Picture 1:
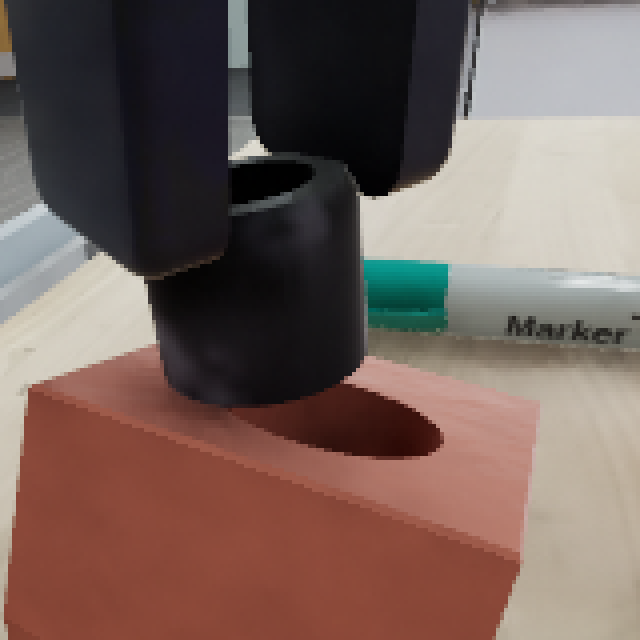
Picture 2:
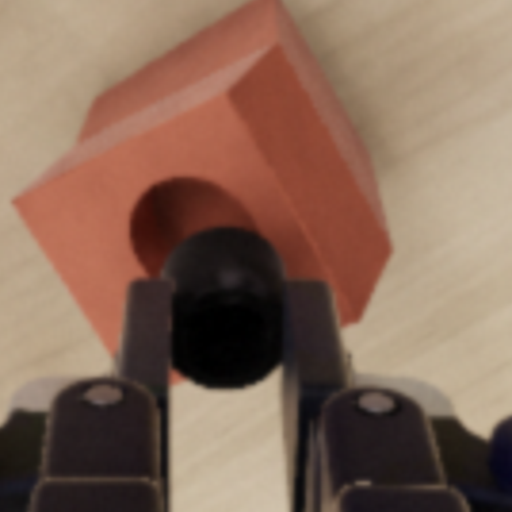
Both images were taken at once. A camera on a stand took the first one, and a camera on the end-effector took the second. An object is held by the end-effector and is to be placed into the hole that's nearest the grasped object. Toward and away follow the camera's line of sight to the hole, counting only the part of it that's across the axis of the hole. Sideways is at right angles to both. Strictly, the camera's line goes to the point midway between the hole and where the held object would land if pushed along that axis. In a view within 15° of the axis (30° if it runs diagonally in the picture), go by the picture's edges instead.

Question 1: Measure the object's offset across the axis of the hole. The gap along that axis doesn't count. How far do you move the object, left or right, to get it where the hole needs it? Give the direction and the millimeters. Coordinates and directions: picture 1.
7 mm right
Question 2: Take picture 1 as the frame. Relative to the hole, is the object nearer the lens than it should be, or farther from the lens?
Nearer
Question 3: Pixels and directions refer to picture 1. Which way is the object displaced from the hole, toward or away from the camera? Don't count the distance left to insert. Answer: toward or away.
toward
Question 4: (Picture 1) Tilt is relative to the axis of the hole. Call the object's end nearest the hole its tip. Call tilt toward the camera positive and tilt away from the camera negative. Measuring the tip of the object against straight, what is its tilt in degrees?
-15°
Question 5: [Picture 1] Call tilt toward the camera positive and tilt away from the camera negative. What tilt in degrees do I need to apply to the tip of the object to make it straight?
+15°
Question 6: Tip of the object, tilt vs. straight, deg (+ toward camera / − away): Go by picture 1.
-15°
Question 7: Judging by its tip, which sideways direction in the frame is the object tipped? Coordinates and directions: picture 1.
Right
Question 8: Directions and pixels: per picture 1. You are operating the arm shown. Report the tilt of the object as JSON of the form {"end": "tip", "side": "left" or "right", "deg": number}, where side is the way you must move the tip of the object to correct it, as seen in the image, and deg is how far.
{"end": "tip", "side": "left", "deg": 16}
